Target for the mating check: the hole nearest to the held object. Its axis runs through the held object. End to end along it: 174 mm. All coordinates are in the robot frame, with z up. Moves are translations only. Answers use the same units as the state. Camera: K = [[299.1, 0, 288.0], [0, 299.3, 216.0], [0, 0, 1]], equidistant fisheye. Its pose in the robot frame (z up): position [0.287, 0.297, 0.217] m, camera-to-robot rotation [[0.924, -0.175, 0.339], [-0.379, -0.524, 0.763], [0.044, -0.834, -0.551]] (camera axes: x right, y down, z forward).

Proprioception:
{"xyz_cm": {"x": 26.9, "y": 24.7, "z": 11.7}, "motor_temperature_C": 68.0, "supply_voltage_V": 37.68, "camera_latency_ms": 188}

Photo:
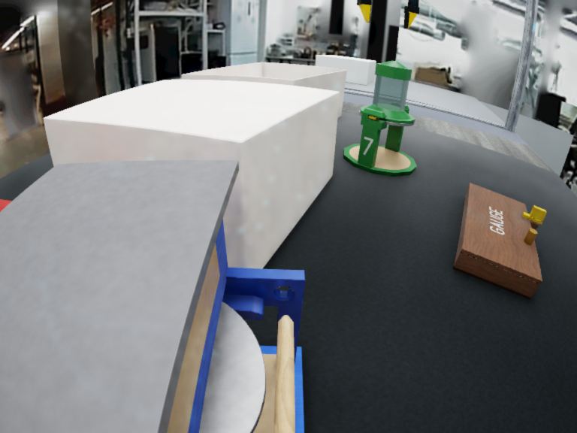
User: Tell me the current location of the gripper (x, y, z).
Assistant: {"x": 26.9, "y": 24.7, "z": 11.7}

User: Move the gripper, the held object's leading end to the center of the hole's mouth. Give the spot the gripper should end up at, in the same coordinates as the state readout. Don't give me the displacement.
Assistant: {"x": 27.2, "y": 25.8, "z": 12.3}

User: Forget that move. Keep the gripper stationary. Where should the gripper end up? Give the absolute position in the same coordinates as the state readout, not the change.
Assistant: {"x": 26.9, "y": 24.7, "z": 11.7}
